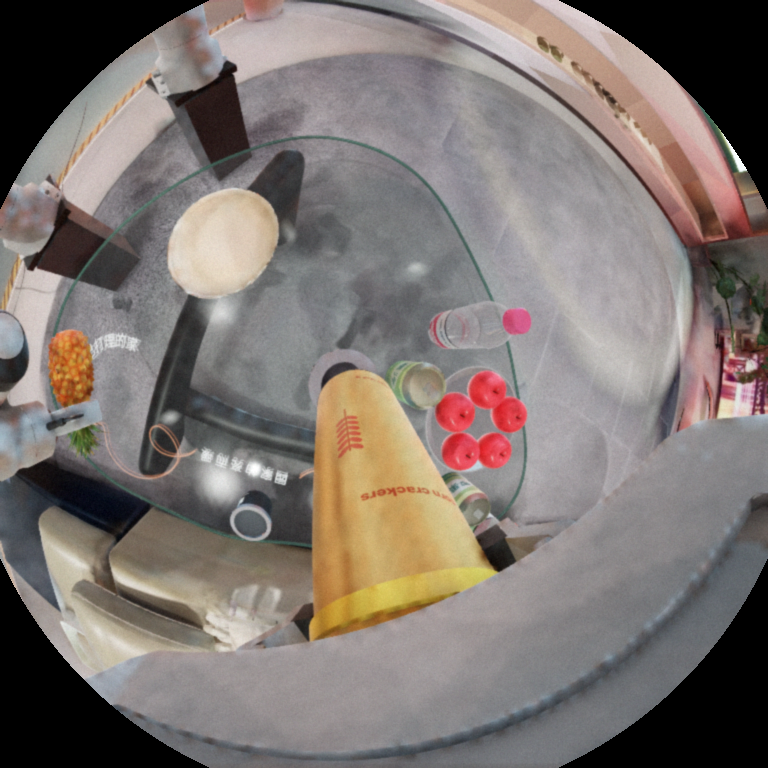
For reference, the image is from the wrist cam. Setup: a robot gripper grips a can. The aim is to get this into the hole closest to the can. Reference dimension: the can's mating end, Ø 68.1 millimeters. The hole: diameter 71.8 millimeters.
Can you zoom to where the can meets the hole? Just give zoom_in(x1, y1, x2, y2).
zoom_in(150, 260, 560, 670)
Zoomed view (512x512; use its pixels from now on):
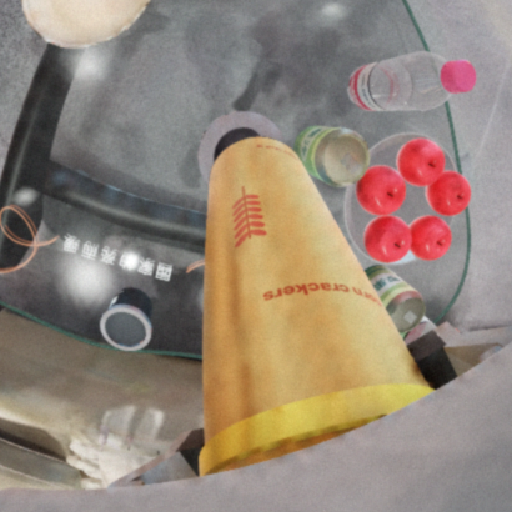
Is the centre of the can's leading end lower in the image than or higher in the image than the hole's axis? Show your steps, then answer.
Leading end at (257, 182), hole at (243, 157)
Gap along the axis ≈ 184.4 mm
Pushed straight in, it lands at (234, 154)
Its miss has a component of 3.2 px up in the image
Scale that way ≈ 0.83 px/mm
Offset = 3.2 / 0.83 = 3.9 mm
=> Higher
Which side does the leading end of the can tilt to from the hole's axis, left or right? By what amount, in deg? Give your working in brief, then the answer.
Leading end at (257, 182)
50 mm back along its center line: (265, 217)
If it were straight, that would be at (270, 197)
The difference has a component of 5.0 px left
At about 1.72 px/mm, that's 5.0 / 1.72 = 2.9 mm
Its back end leans asin(2.9 / 50) = 3° that way, so its leading end points right
=> 3° right
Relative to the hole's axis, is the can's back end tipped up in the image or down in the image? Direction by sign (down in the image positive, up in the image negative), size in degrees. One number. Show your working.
Leading end at (257, 182)
50 mm back along its center line: (265, 217)
If it were straight, that would be at (270, 197)
The difference has a component of 19.5 px down in the image
At about 1.68 px/mm, that's 19.5 / 1.68 = 11.6 mm
Its back end leans asin(11.6 / 50) = 13° that way, so its leading end points up in the image
=> 13
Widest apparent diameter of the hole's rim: 59 px
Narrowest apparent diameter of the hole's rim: 58 px
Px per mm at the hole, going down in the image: 0.8
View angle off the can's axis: 25°
